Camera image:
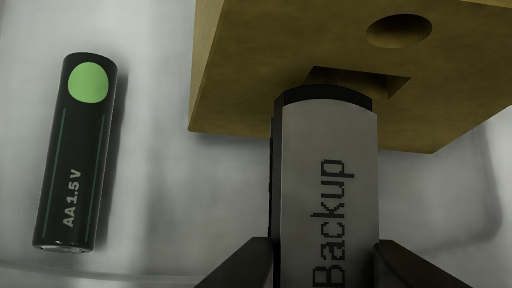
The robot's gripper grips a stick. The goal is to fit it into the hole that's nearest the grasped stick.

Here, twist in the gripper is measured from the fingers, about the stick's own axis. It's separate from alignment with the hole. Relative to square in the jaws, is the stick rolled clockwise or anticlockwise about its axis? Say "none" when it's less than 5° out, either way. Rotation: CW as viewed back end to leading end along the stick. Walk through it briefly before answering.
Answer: Across its leading end, its midline runs from (286, 85) to (357, 92)
Square in the fingers, that would run from (285, 88) to (359, 90)
So it's rolled about 15° clockwise
Final answer: clockwise
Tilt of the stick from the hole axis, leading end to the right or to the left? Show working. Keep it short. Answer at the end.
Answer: Leading end at (322, 89)
30 mm back along its center line: (322, 242)
If it were straight, that would be at (326, 239)
The difference has a component of 4.7 px to the left
At about 5.45 px/mm, that's 4.7 / 5.45 = 0.9 mm
Its back end leans asin(0.9 / 30) = 2° that way, so its leading end points to the right
Final answer: right
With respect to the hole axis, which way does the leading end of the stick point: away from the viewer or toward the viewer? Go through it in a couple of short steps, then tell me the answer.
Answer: If it were straight, the stick would be seen about 65° from end-on
It's seen about 73° from end-on
Its back end leans 73 - 65 = 8° away from the viewer, so its leading end points toward the viewer
Final answer: toward
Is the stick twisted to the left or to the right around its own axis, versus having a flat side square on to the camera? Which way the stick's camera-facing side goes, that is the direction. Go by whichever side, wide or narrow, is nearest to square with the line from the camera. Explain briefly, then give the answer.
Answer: Across its leading end, its midline runs from (286, 85) to (357, 92)
Square to the camera, that would run from (285, 89) to (360, 89)
So it's rolled about 20° to the right
Final answer: right
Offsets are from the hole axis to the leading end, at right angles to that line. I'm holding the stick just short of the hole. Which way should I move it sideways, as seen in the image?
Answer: Right.
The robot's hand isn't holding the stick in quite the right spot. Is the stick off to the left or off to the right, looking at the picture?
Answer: It's off to the left.
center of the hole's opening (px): (353, 83)
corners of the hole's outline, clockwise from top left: (313, 65), (411, 77), (387, 100), (297, 89)
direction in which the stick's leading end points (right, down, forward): [0.03, -0.98, 0.20]
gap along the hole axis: 1.0 mm
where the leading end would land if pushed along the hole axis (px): (322, 85)
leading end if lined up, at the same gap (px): (353, 88)
